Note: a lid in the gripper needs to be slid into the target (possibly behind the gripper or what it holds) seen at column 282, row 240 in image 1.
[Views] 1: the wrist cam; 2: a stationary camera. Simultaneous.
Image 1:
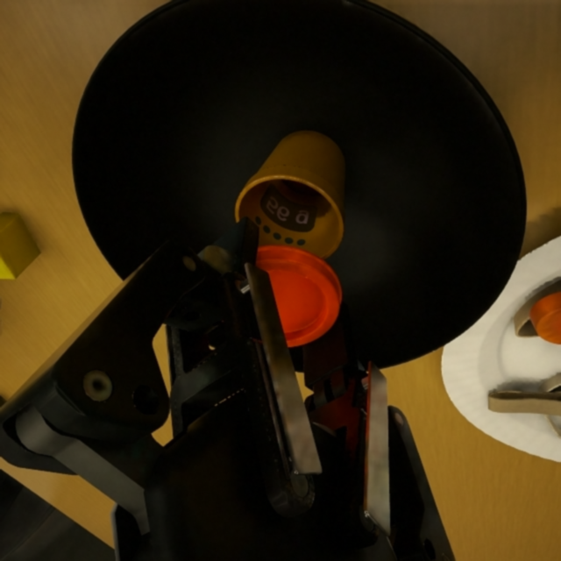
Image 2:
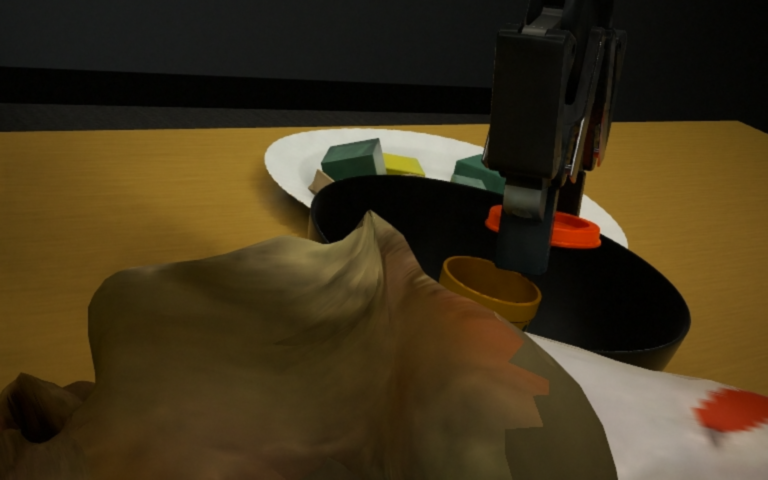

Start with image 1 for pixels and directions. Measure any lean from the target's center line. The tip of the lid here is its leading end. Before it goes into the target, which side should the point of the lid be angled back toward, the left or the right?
It should be angled back toward the right.

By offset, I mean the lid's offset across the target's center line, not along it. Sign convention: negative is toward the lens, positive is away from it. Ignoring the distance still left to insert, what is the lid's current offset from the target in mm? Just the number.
17.8

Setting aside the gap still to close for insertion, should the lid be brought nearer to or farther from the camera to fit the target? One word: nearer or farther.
nearer

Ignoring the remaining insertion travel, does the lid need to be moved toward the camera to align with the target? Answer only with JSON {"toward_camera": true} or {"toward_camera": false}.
{"toward_camera": true}

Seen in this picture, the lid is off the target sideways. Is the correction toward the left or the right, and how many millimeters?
Toward the left, 4.6 mm
